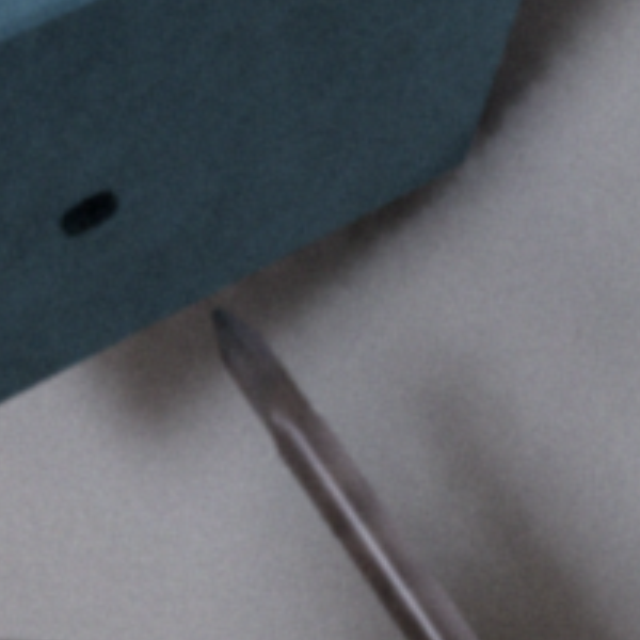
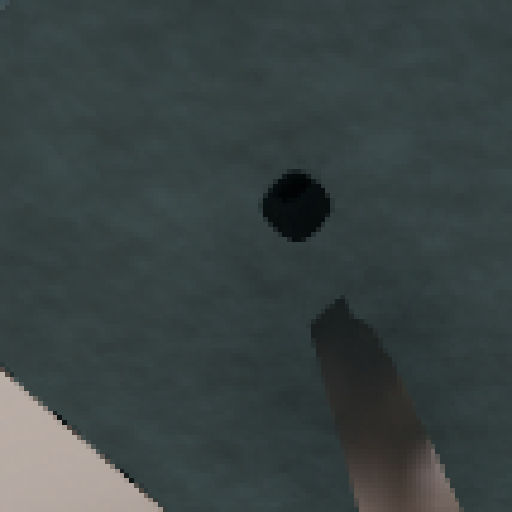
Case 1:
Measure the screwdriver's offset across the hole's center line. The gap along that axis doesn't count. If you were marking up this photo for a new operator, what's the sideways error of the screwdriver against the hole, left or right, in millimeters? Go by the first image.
Right, 4.2 mm
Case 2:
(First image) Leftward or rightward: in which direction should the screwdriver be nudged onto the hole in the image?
Leftward
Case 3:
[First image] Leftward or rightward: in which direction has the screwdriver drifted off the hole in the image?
Rightward
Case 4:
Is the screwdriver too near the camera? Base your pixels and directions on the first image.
No
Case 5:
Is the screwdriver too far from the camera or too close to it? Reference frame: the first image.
Too far from the camera, by 2.6 mm.
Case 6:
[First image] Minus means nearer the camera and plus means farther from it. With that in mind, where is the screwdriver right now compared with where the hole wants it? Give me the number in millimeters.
+2.6 mm
